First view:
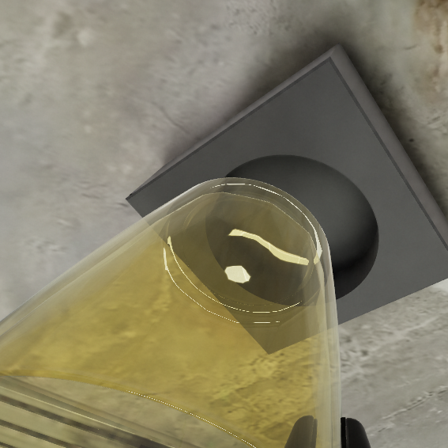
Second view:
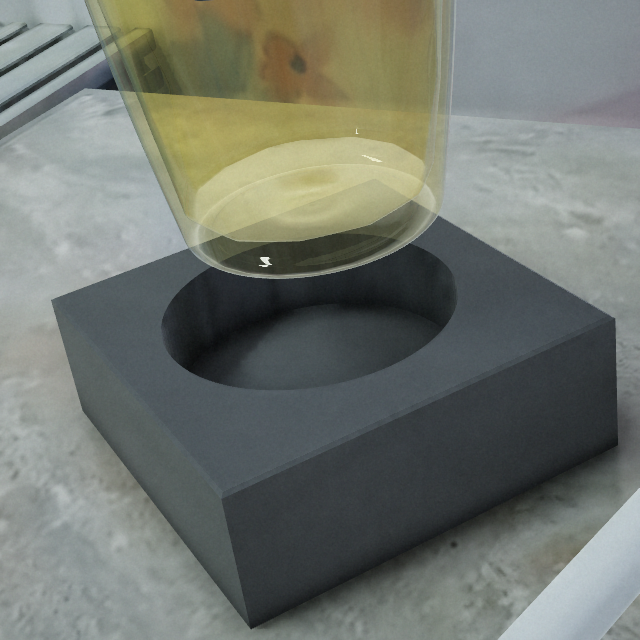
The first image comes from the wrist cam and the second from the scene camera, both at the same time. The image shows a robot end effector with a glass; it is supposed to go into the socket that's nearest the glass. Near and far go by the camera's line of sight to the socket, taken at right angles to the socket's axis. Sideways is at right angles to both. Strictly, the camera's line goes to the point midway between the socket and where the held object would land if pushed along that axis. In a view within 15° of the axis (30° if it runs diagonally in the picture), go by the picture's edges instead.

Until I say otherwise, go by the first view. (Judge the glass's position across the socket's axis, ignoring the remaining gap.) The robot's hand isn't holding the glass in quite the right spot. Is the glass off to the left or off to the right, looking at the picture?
It's off to the left.
